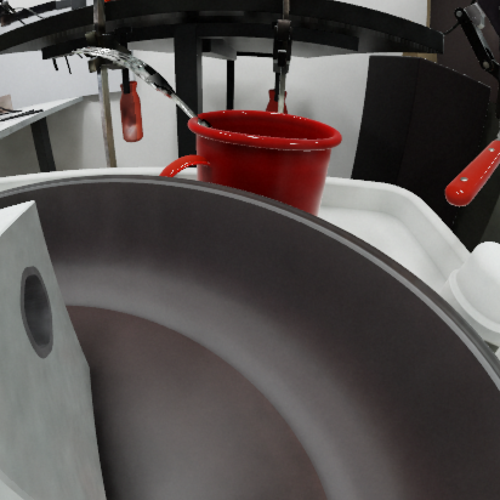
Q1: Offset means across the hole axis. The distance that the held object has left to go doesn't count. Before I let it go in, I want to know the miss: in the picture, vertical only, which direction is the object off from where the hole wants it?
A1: Up
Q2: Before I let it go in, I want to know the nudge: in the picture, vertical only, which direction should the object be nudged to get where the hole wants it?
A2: Down
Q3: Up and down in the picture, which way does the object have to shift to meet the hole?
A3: Down
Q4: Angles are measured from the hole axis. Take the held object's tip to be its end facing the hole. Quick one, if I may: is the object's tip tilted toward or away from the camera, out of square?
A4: Away
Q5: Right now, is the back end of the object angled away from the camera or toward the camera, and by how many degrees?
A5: Toward the camera, 13.2 degrees
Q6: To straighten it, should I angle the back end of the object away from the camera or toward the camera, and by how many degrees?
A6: Away from the camera, 13.2 degrees
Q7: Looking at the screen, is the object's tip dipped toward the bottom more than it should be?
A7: Yes
